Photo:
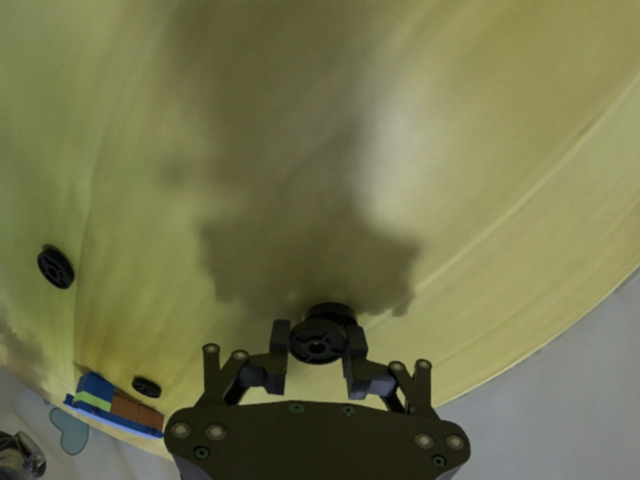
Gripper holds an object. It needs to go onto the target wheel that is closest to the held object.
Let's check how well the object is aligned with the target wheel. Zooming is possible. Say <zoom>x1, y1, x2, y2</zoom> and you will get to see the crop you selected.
<zoom>250, 270, 380, 400</zoom>
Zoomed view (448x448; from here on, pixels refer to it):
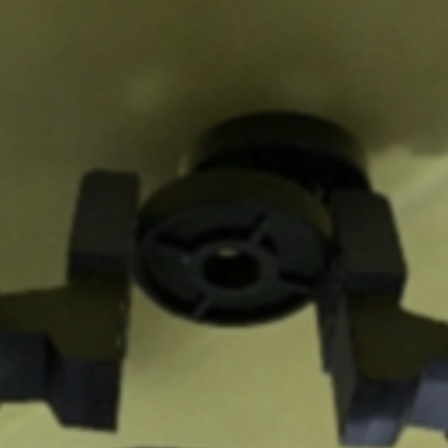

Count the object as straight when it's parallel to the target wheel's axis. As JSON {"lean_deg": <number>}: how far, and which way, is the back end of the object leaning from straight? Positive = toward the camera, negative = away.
{"lean_deg": 5}

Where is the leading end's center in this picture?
(232, 235)

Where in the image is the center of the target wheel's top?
(276, 205)

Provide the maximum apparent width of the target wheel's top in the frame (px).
194

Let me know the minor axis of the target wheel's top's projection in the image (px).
116

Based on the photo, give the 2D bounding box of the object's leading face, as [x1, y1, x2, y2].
[132, 165, 332, 295]

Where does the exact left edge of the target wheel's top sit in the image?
(177, 205)

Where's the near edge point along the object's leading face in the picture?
(230, 165)

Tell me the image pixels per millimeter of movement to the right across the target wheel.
7.3

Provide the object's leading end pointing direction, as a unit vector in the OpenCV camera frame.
[0.00, -0.50, 0.86]

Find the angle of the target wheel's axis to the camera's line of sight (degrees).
53

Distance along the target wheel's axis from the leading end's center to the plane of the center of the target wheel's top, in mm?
5 mm

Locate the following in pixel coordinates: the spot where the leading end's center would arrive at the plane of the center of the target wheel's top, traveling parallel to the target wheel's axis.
(233, 204)

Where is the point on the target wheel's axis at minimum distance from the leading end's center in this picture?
(276, 236)

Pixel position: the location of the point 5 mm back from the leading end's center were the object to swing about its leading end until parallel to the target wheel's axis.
(231, 265)
